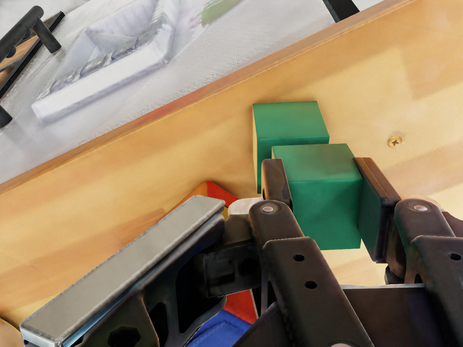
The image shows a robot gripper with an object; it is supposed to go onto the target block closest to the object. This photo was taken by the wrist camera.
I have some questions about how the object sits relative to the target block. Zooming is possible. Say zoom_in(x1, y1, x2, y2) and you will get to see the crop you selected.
zoom_in(230, 100, 390, 260)
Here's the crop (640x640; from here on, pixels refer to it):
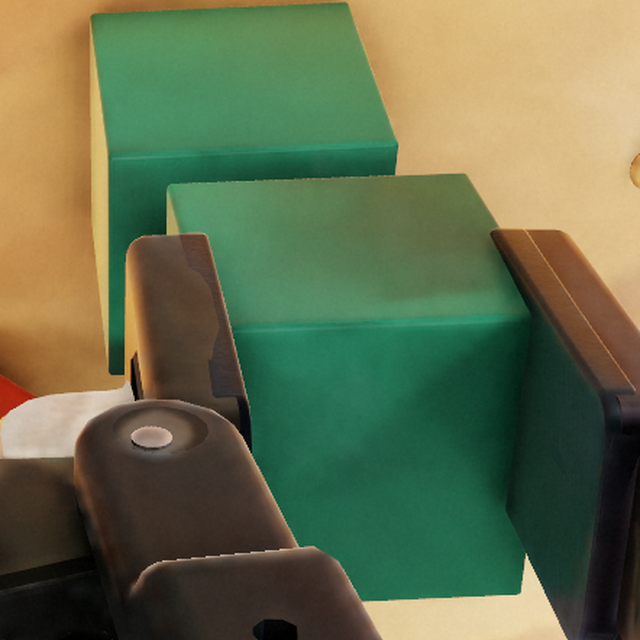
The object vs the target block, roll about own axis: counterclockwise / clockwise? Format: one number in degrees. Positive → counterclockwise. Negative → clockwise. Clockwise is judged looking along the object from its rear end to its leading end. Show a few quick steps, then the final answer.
Across its leading end, its midline runs from (164, 314) to (454, 303)
Matched to the target block, that would run from (164, 316) to (455, 301)
So it's rolled about 1° clockwise
Final answer: -1
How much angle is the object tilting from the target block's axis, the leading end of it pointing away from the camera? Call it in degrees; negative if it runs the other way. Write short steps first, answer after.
If it were straight, the object would be seen about 40° from end-on
It's seen about 31° from end-on
Its rear end leans 40 - 31 = 9° towards the camera, so its leading end points away from the camera
Final answer: 9
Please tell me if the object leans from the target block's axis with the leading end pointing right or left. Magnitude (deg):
left, 3 degrees
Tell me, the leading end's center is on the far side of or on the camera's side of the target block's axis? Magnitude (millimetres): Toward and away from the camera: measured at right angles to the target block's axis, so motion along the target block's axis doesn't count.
camera's side, 0.1 mm
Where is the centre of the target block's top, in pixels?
(247, 266)
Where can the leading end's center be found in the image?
(309, 309)
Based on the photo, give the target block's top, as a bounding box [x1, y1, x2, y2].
[106, 141, 401, 379]
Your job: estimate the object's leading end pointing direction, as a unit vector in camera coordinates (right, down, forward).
[-0.03, -0.47, 0.88]
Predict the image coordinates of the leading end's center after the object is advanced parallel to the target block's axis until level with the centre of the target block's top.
(295, 253)
